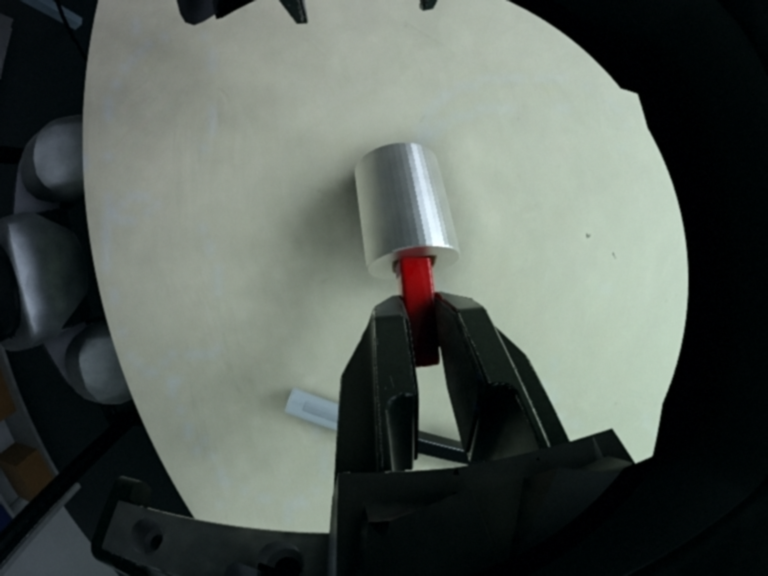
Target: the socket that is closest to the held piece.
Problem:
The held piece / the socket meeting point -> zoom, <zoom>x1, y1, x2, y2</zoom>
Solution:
<zoom>320, 200, 520, 400</zoom>
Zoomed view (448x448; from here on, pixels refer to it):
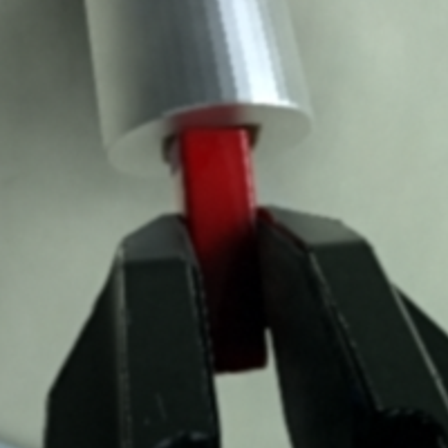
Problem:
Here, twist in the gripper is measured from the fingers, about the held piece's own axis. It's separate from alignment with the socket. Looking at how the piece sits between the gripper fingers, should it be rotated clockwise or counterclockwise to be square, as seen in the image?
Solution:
Counterclockwise
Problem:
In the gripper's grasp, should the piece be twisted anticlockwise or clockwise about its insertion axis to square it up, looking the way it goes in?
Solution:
Anticlockwise
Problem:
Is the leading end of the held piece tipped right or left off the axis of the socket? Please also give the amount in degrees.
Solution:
4° right
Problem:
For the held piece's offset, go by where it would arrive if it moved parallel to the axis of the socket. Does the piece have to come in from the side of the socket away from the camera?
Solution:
No
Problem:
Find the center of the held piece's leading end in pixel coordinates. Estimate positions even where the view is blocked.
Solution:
(207,141)
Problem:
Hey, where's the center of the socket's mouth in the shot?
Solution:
(210,144)
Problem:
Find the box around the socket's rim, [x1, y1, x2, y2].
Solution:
[164, 122, 260, 165]
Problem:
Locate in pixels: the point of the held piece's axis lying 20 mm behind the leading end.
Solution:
(220,270)
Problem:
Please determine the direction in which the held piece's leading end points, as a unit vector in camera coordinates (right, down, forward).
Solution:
[-0.07, -0.96, 0.27]
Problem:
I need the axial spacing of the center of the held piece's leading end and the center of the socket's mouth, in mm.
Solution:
1.0
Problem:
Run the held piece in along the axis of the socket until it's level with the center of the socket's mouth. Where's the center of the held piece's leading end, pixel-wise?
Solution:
(206,134)
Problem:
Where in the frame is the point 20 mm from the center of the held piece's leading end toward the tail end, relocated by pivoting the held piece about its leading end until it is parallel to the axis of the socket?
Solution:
(228,269)
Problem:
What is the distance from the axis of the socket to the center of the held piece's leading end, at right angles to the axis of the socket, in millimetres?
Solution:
5.0
